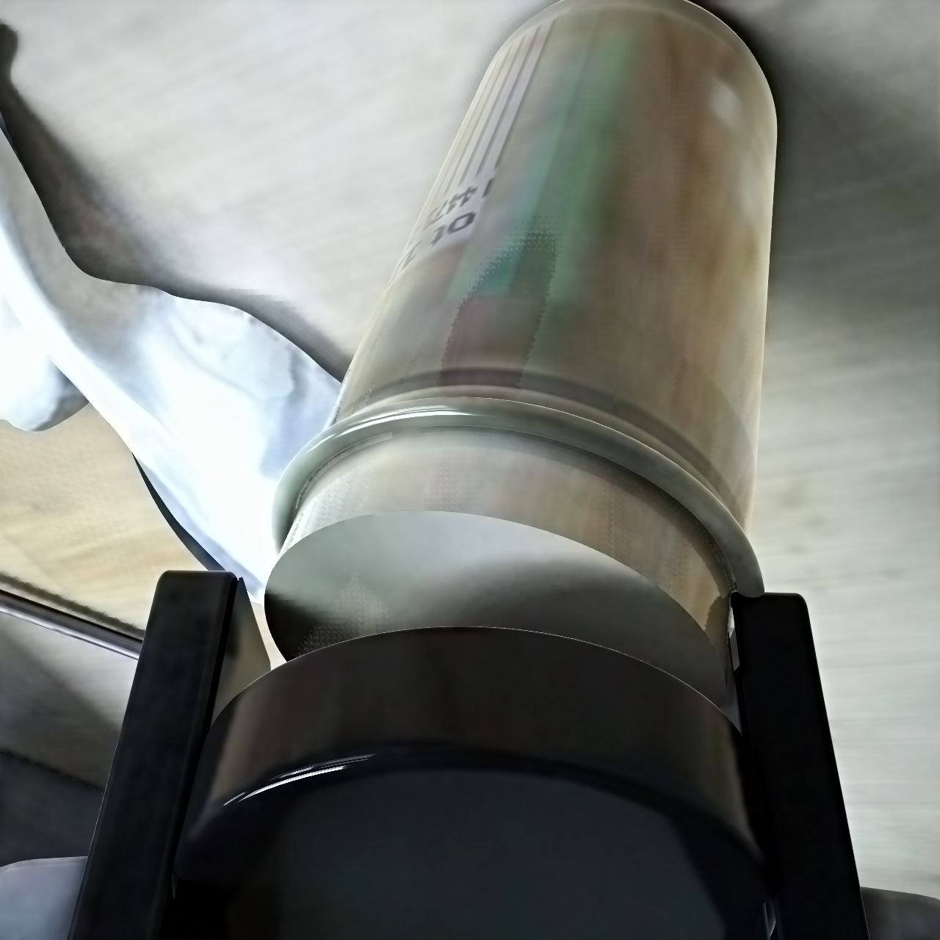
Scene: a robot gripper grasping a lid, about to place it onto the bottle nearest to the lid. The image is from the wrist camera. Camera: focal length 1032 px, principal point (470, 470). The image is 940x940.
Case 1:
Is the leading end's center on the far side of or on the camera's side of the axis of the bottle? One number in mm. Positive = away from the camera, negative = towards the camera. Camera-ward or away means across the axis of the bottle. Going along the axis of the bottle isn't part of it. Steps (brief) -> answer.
Leading end at (476, 801), bottle at (486, 666)
Gap along the axis ≈ 12.0 mm
Pushed straight on, it lands at (503, 688)
Its miss has a component of 16.9 px away from the camera
Scale that way ≈ 5.3 px/mm
Offset = 16.9 / 5.3 = 3.2 mm
Answer: 3.2
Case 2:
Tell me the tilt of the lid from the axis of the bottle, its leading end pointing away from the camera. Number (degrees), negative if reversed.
7
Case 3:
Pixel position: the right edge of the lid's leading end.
(744, 830)
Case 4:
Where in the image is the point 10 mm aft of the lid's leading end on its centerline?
(472, 909)
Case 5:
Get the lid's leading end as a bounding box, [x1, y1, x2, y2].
[200, 623, 756, 925]
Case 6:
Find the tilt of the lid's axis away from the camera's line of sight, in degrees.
60
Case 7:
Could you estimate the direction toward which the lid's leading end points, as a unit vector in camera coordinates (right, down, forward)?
[0.04, -0.67, 0.74]
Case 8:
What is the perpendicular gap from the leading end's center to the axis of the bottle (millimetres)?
3.8
